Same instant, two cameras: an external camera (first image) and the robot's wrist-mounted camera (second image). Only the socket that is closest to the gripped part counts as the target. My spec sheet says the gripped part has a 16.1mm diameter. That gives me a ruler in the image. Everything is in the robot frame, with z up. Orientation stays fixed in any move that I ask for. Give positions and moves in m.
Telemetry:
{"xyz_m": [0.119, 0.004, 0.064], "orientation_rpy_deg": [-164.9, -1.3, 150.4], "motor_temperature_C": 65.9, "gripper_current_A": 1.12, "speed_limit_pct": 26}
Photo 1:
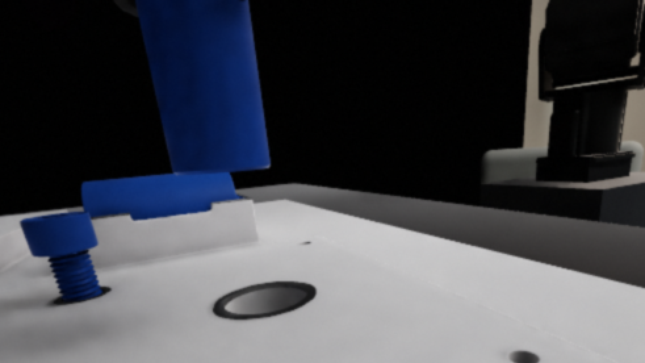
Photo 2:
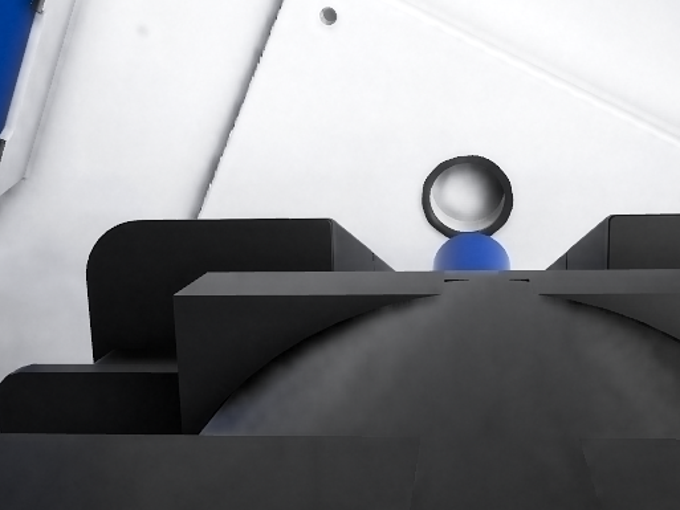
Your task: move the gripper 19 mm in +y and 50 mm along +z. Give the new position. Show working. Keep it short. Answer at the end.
Now at [0.119, 0.004, 0.064]
Move by [0.000, 0.019, 0.050]
x: 0.119 + 0.000 = 0.119
y: 0.004 + 0.019 = 0.023
z: 0.064 + 0.050 = 0.114
Final answer: [0.119, 0.023, 0.114]
